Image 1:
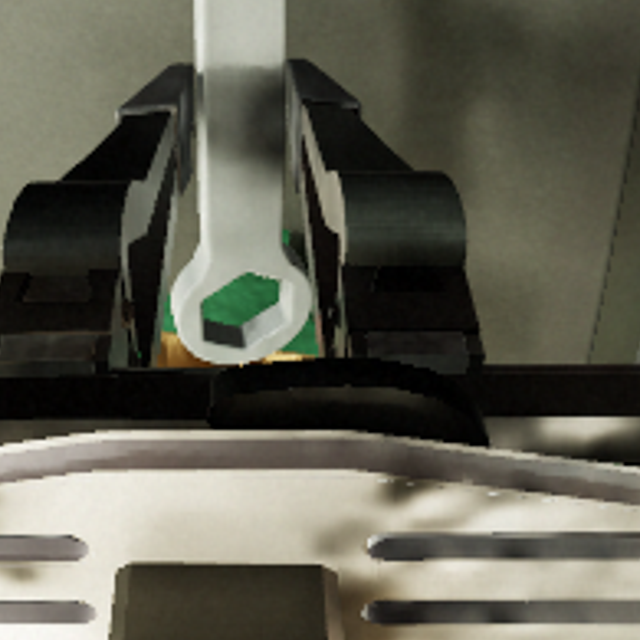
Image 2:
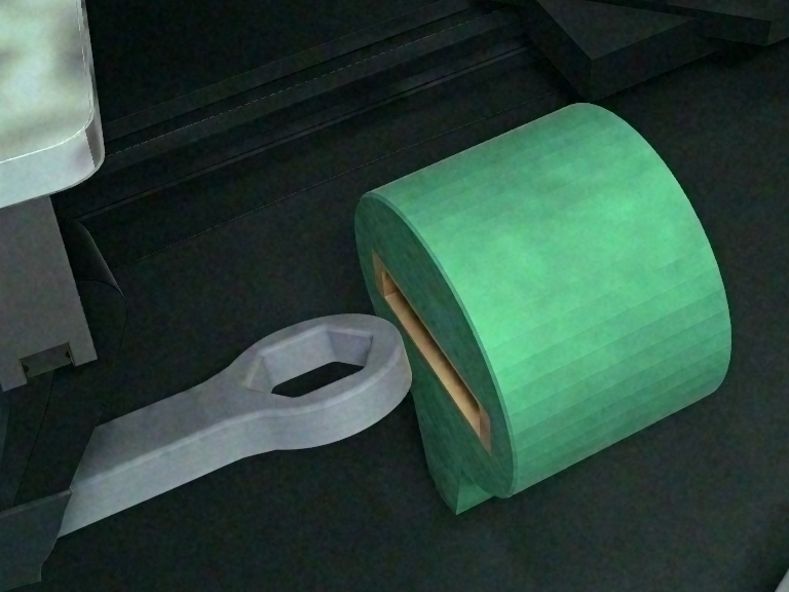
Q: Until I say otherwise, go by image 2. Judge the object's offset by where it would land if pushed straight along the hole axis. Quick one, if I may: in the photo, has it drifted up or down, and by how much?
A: Up, 3.7 mm

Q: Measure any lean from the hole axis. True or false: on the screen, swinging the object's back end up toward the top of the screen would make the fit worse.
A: True

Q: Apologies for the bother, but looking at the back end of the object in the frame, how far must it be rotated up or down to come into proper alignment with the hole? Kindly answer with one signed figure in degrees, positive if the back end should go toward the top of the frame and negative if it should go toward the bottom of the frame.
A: -1.6°

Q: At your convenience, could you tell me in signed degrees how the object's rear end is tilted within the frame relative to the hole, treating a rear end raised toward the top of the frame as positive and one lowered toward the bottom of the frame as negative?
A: +1.6°

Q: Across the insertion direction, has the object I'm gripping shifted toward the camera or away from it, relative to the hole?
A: It has shifted away from the camera.

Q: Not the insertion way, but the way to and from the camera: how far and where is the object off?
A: 3.0 mm too far from the camera
